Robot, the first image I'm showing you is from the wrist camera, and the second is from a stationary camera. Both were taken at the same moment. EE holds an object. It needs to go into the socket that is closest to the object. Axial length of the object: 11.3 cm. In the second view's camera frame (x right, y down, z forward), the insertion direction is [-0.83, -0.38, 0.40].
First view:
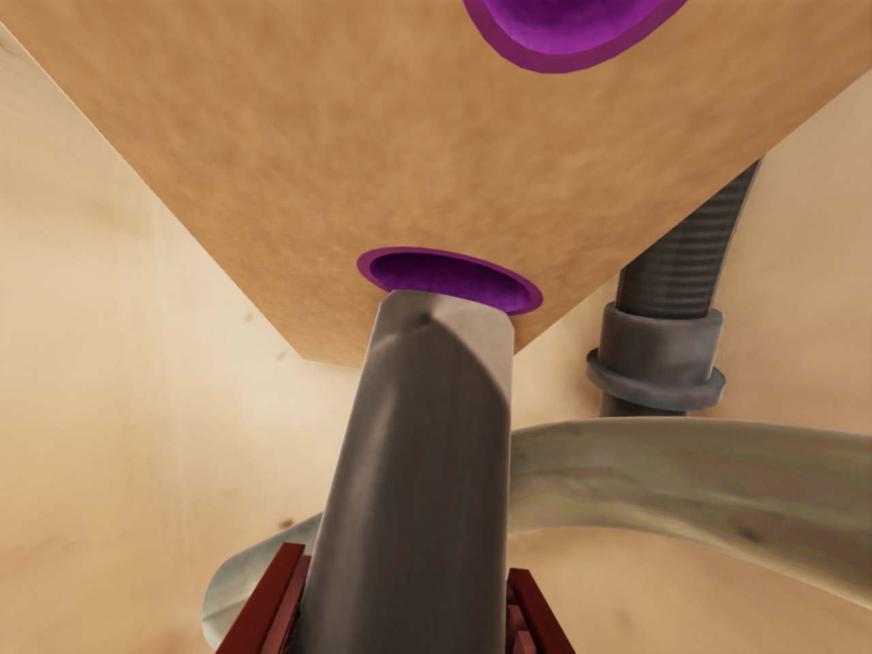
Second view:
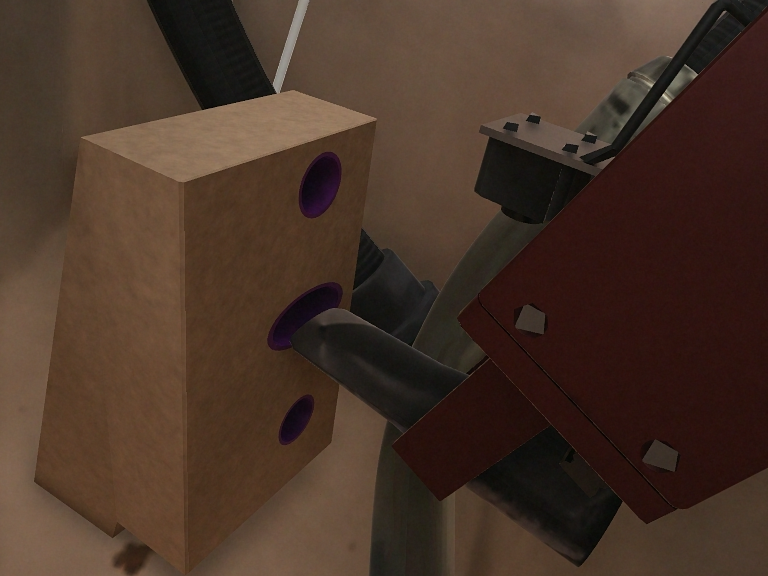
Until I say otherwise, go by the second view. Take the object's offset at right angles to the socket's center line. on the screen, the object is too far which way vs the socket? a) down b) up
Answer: a

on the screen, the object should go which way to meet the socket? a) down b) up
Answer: b

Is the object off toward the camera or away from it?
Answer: away

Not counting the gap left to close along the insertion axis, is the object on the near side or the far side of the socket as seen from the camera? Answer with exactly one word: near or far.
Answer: far

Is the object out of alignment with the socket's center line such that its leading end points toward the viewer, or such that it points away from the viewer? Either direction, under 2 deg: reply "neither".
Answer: toward

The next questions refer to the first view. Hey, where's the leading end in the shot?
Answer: (450, 303)

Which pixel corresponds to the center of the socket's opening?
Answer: (451, 286)

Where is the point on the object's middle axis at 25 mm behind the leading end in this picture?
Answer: (433, 416)

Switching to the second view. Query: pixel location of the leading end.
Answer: (314, 324)

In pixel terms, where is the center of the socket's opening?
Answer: (307, 315)

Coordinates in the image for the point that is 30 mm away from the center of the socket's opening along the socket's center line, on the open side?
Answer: (377, 351)

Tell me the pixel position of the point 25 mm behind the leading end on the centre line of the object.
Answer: (370, 361)

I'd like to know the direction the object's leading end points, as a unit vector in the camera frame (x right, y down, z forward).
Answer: [-0.81, -0.49, 0.33]

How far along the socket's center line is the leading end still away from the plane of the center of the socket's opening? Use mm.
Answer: 2.7 mm

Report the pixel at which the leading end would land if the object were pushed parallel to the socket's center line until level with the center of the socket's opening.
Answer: (308, 321)

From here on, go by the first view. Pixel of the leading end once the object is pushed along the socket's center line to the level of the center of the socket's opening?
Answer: (452, 294)

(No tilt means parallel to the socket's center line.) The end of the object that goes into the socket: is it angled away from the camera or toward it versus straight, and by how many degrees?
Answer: Toward the camera, 7°

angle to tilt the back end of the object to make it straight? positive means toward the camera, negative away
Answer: +7°
